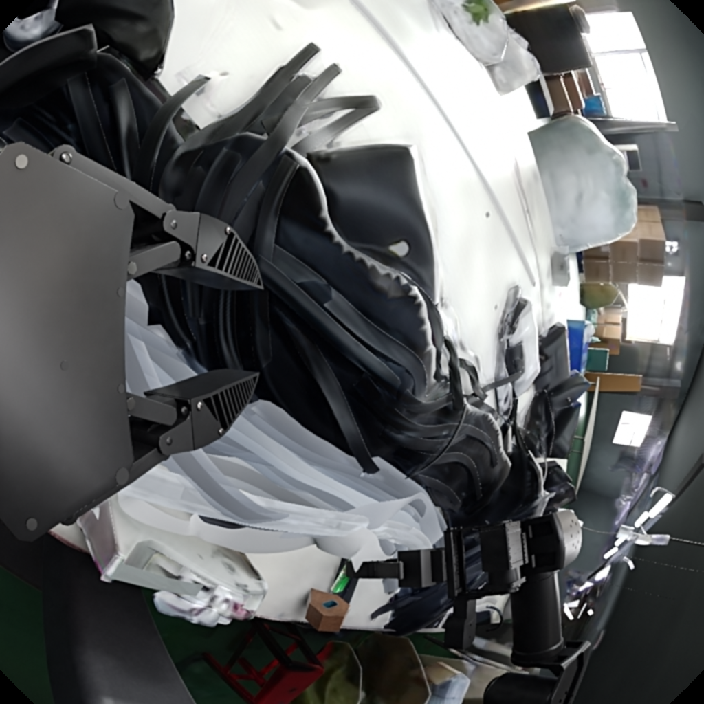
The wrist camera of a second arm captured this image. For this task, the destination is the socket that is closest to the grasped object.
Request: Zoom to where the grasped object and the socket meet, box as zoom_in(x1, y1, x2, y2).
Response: zoom_in(250, 540, 350, 640)
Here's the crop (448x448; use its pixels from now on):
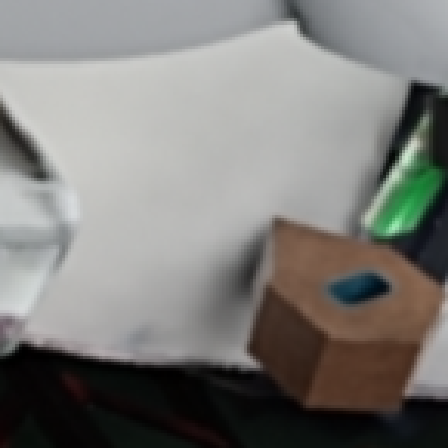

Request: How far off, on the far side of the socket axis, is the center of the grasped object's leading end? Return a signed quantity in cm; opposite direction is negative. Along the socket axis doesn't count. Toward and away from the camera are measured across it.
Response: 0.25

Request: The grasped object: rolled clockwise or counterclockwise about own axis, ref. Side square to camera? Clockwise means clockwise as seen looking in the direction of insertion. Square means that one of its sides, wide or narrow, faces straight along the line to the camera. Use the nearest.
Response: clockwise

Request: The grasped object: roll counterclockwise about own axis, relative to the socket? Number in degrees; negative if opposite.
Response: 6

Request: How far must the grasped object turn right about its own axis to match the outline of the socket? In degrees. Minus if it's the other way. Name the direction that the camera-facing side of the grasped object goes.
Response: -6

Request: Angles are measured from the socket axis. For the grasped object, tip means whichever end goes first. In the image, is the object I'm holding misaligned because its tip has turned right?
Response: No

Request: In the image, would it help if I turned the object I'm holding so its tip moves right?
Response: Yes

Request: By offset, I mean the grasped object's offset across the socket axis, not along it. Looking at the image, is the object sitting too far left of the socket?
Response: No

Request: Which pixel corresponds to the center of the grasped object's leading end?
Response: [385, 229]

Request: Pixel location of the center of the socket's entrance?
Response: [359, 288]

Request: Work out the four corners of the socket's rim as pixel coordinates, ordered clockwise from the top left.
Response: [322, 286], [372, 269], [397, 289], [346, 307]

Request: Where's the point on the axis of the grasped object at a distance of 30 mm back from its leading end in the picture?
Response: [420, 171]

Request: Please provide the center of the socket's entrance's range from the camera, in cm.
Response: 60.8 cm

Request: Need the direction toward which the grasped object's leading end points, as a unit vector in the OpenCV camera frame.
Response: [-0.44, 0.88, -0.17]

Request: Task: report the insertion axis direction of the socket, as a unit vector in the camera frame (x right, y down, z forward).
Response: [-0.26, 0.96, -0.10]

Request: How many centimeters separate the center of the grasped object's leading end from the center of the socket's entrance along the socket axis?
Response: 3.07 cm

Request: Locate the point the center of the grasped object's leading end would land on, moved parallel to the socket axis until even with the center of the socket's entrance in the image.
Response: [365, 286]
